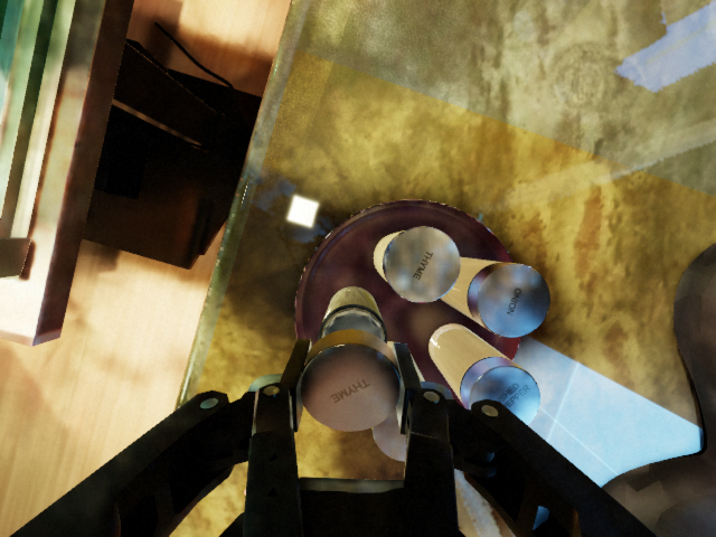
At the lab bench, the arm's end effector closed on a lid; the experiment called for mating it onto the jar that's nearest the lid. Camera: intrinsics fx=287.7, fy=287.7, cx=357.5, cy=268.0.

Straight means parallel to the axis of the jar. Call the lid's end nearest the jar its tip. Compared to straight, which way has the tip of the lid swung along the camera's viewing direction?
Toward the camera
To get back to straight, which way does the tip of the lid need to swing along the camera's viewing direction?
Away from the camera
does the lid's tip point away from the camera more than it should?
no
